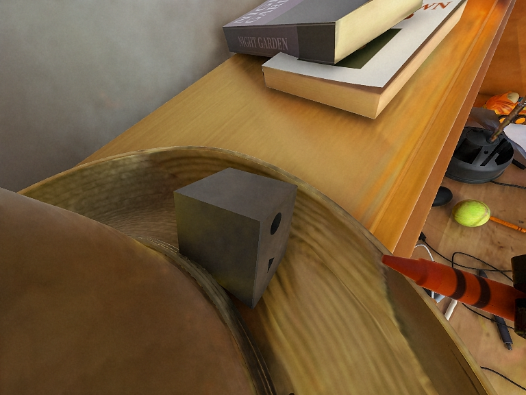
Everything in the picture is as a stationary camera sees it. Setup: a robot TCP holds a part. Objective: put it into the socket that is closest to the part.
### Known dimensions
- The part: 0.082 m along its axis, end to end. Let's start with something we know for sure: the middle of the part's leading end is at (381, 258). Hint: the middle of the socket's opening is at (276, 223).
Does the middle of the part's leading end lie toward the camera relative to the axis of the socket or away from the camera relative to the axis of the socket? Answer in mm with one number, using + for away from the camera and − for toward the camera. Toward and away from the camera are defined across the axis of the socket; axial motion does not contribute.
-0.6

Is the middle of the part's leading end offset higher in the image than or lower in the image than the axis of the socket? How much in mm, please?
Higher, 0.4 mm

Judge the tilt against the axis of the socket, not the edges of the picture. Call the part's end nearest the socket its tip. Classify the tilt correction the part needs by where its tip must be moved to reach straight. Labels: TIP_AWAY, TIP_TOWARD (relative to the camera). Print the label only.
TIP_TOWARD

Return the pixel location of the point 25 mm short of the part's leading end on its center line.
(492, 296)

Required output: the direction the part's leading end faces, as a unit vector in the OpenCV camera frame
[-0.86, -0.26, 0.45]

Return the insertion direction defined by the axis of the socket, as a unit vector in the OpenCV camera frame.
[-0.89, -0.27, 0.36]

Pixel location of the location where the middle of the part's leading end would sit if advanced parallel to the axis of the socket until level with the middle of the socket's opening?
(276, 222)

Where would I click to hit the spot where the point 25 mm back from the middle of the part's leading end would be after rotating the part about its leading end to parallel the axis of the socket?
(486, 293)
